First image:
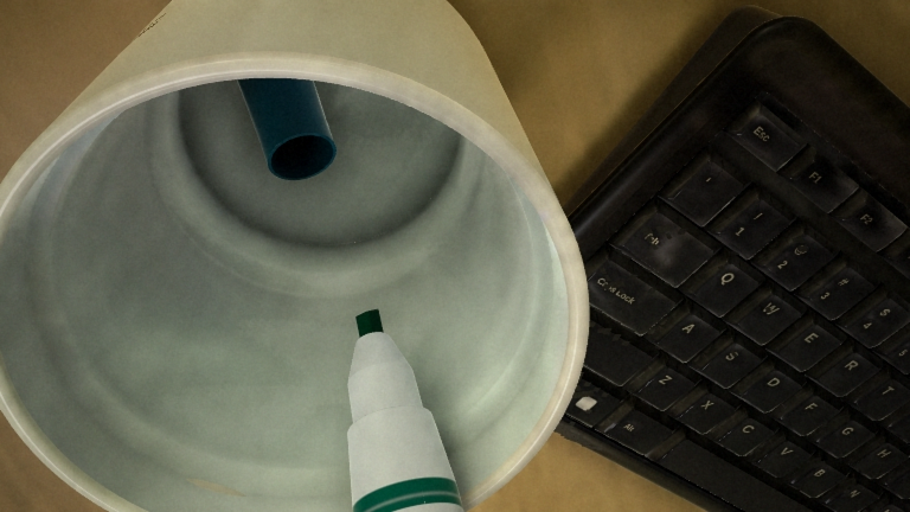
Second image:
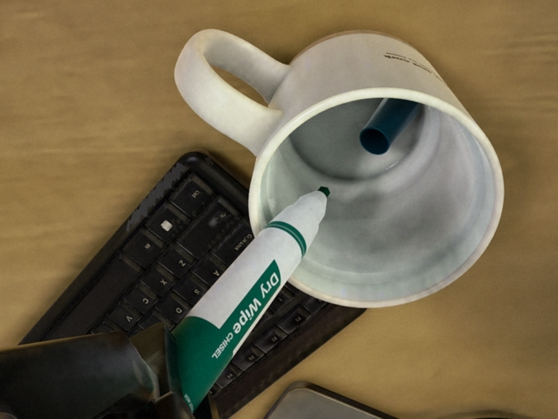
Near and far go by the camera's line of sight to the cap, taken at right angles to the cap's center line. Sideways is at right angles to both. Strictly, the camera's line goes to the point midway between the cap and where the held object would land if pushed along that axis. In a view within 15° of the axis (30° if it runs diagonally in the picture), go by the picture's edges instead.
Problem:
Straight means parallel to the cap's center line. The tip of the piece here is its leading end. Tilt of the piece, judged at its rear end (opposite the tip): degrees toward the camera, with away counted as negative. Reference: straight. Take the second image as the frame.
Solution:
8°

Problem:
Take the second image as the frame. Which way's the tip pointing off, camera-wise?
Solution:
Away from the camera.

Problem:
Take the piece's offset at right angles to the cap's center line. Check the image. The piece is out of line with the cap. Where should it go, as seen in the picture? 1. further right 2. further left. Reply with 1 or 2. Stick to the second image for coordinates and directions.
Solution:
1

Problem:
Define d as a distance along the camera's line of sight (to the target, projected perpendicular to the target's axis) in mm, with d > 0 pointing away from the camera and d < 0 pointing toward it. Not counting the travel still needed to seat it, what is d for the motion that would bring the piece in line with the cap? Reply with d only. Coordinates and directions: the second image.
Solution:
-5.6
